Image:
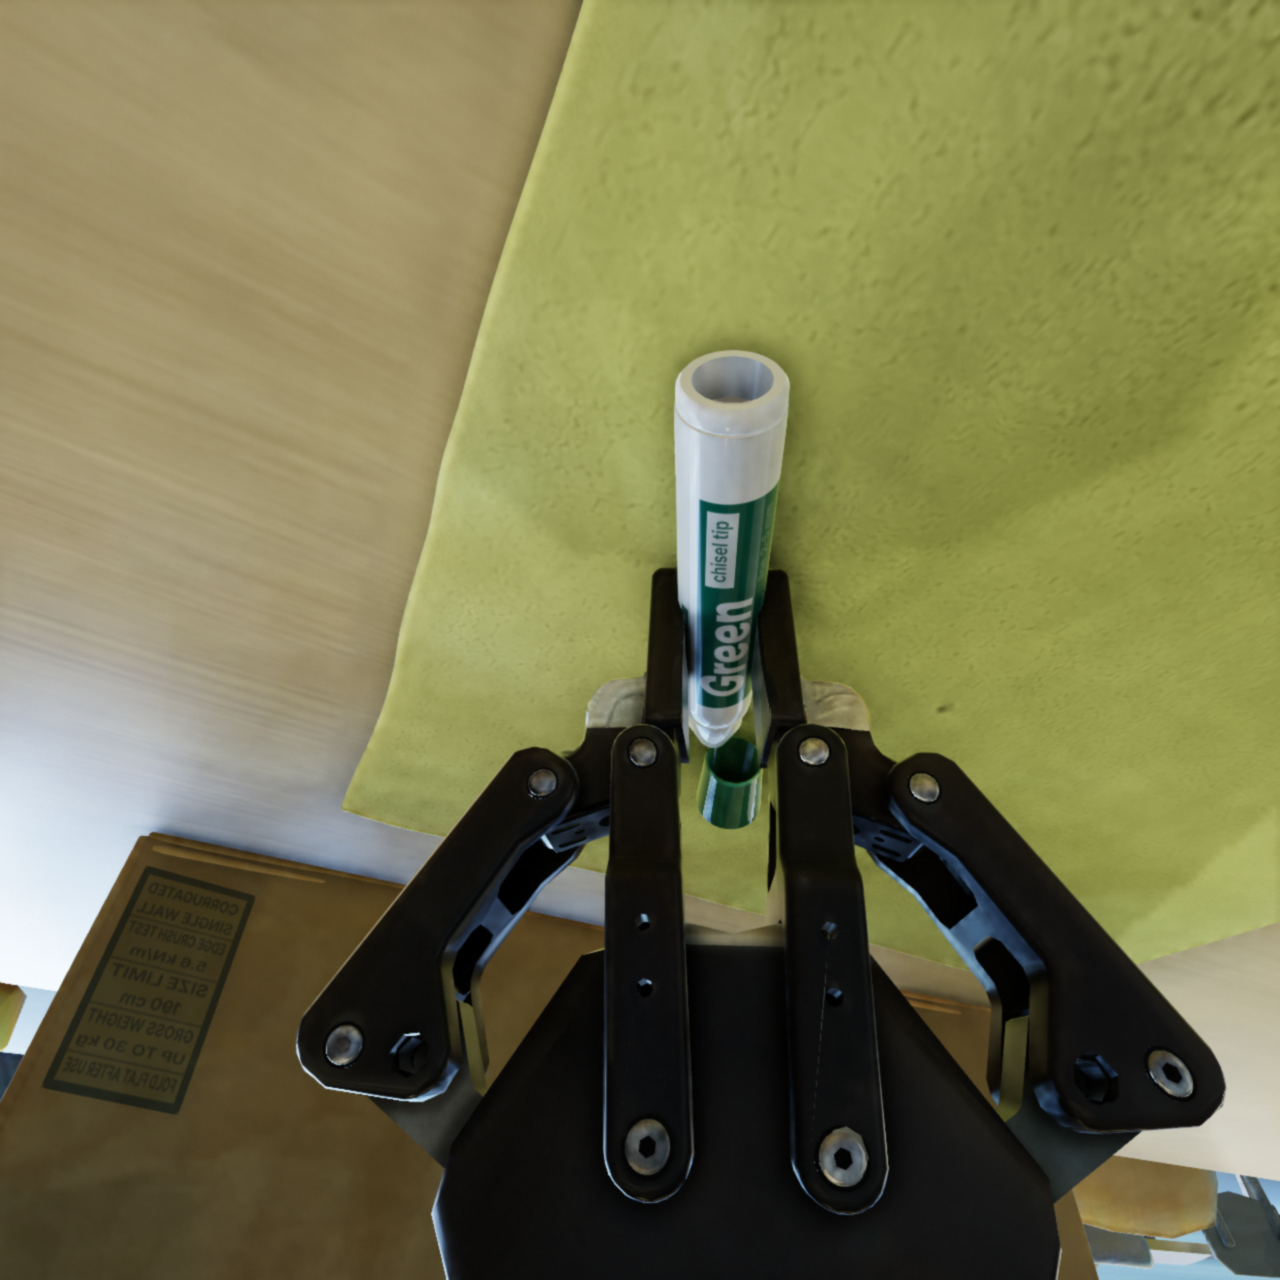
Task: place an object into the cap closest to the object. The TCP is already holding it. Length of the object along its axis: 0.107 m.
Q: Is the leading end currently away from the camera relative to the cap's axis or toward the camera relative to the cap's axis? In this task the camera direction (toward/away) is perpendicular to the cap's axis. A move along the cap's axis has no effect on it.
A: Away

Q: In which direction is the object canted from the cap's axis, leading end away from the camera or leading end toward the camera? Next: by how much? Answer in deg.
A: Away, 5 deg

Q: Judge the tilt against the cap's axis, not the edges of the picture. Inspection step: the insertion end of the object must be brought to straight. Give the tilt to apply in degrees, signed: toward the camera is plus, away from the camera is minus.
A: 5°

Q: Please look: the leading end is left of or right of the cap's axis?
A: Left

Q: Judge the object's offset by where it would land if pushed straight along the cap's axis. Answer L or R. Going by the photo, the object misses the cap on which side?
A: L

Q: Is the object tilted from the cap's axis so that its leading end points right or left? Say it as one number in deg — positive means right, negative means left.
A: 1

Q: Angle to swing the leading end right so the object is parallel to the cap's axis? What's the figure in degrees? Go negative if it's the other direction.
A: -1
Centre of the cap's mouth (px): (734, 759)
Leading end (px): (713, 734)
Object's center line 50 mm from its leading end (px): (719, 617)
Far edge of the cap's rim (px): (736, 737)
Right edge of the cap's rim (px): (760, 763)
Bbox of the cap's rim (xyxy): [707, 737, 760, 782]
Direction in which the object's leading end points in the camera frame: [0.05, 0.61, 0.79]
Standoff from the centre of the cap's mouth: 0.009 m
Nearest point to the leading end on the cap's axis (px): (736, 742)
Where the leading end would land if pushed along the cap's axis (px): (711, 752)
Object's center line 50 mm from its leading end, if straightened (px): (725, 604)
